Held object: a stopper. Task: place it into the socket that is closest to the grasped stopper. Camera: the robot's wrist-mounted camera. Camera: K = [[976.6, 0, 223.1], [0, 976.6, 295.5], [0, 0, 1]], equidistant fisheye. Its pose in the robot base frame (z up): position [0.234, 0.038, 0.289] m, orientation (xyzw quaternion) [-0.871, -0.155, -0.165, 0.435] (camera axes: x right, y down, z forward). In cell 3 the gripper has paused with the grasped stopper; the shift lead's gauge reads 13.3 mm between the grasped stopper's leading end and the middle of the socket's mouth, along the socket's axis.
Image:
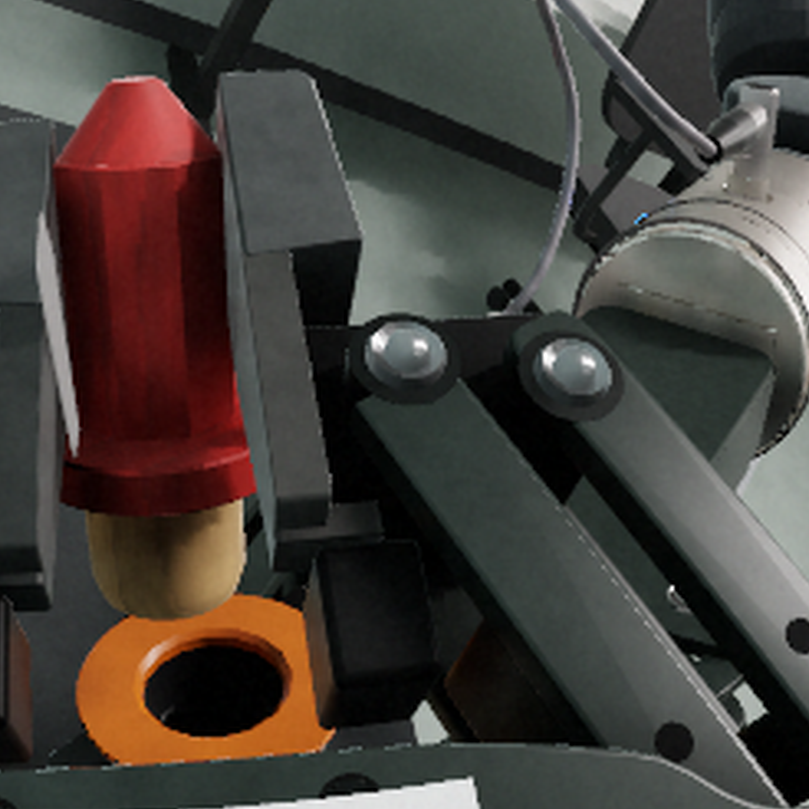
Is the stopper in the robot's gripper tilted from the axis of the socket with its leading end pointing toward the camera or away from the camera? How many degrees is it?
6 degrees toward

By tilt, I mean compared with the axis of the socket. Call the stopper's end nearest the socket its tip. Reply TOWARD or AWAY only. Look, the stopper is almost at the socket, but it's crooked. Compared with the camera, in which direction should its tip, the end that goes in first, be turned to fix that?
AWAY

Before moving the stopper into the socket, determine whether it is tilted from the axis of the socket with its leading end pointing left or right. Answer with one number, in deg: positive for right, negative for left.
-1

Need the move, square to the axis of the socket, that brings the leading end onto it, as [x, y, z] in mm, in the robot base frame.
[2.7, 0.7, 1.4]

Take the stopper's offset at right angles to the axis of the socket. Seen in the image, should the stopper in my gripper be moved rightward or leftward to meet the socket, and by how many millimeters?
Rightward, 3.1 mm

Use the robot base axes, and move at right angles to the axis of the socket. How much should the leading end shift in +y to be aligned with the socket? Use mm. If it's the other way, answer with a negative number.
0.7

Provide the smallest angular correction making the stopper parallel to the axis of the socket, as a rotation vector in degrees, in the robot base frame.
[5, 0, 3]

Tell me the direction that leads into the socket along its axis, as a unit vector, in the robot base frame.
[0.49, -0.20, -0.85]
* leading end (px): [170, 583]
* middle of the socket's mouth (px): [212, 680]
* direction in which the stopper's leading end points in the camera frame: [0.04, 0.95, 0.29]
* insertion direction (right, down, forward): [0.06, 0.92, 0.39]
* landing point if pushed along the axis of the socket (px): [181, 682]
